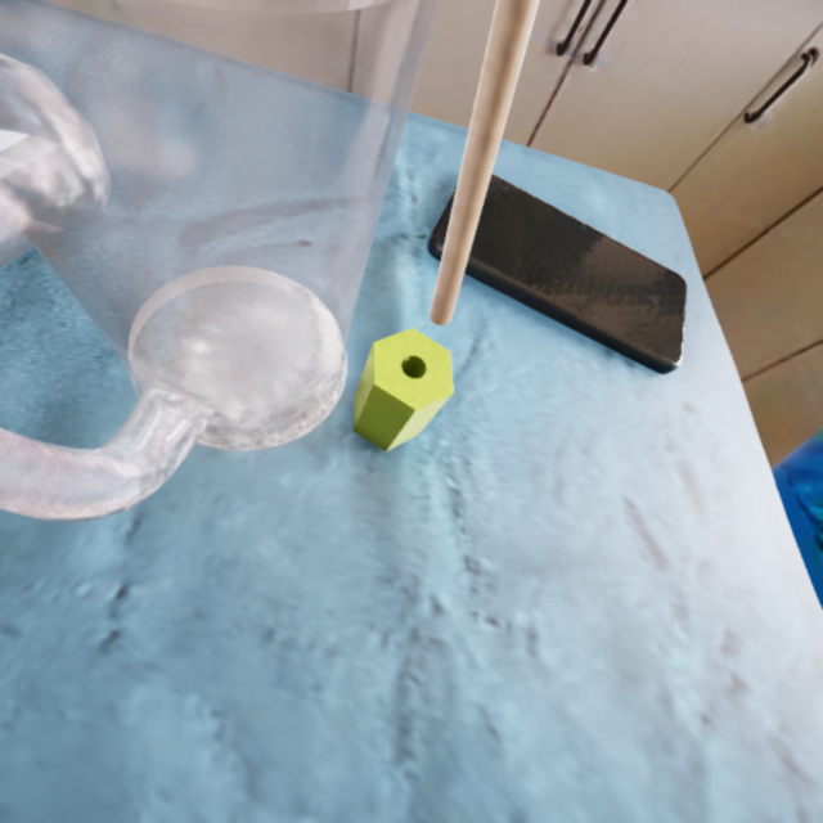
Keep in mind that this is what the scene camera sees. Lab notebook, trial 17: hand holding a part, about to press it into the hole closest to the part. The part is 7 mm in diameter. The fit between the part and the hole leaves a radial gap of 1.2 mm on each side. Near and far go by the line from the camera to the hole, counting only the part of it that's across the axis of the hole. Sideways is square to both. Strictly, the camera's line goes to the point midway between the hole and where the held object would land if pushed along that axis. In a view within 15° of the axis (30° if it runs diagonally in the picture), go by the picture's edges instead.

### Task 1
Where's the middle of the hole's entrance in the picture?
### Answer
[414, 366]

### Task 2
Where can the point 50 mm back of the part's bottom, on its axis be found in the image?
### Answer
[482, 143]

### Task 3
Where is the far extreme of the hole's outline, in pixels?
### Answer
[419, 357]

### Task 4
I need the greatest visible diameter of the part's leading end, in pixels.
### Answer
22 px

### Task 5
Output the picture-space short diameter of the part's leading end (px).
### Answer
16 px

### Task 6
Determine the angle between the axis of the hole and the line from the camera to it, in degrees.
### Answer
33°

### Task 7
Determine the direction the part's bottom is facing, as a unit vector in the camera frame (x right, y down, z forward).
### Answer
[-0.12, 0.53, 0.84]

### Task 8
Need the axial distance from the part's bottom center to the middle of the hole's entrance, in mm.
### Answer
25 mm

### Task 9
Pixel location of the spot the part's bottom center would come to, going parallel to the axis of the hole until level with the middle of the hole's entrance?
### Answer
[417, 358]

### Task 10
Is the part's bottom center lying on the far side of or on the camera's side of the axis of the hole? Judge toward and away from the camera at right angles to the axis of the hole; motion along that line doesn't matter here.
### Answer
Far side

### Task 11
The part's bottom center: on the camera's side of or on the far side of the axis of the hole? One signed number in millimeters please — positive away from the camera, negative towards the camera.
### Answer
4

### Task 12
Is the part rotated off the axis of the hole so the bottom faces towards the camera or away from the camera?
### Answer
Towards

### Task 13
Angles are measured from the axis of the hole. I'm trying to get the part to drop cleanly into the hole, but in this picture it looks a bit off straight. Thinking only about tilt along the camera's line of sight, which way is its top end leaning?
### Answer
Away from the camera

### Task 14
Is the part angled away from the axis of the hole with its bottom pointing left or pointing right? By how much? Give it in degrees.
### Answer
Right, 11°

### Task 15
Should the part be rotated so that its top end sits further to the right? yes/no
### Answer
yes
